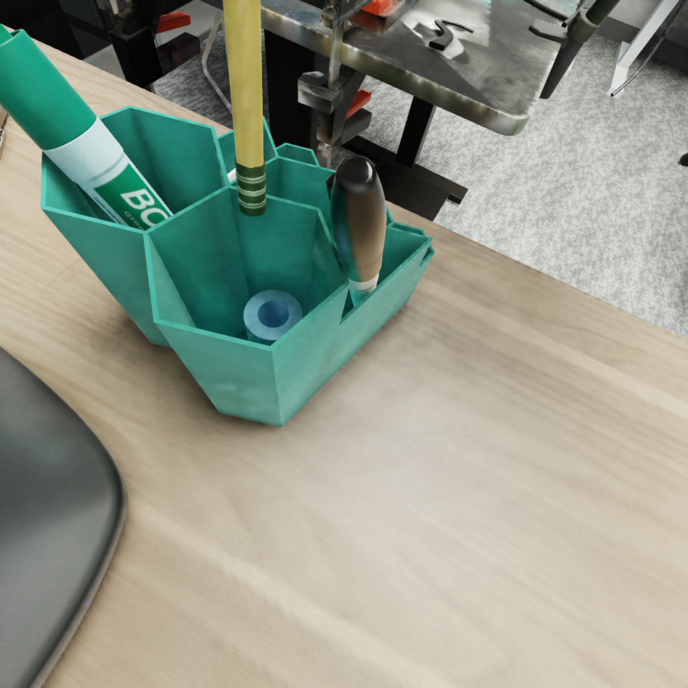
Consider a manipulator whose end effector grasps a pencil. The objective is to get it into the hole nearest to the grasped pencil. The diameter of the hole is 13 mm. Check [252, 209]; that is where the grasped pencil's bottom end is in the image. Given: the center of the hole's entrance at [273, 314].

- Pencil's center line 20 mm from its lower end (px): [249, 139]
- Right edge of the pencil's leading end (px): [266, 209]
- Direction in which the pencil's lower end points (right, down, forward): [-0.17, 0.57, 0.81]
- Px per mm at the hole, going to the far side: 2.1
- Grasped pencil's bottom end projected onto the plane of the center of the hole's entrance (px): [264, 299]
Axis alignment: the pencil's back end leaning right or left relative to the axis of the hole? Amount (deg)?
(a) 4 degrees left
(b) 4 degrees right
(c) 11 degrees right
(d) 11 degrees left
b
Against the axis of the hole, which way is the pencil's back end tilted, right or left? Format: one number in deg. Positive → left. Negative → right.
-4
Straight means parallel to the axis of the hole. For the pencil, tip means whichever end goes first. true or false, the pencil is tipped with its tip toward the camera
true
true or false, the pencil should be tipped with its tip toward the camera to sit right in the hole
false
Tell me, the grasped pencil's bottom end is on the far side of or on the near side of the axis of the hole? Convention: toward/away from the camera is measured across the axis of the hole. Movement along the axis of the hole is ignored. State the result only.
Far side
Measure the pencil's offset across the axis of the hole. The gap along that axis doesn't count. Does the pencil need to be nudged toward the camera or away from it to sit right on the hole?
Toward it
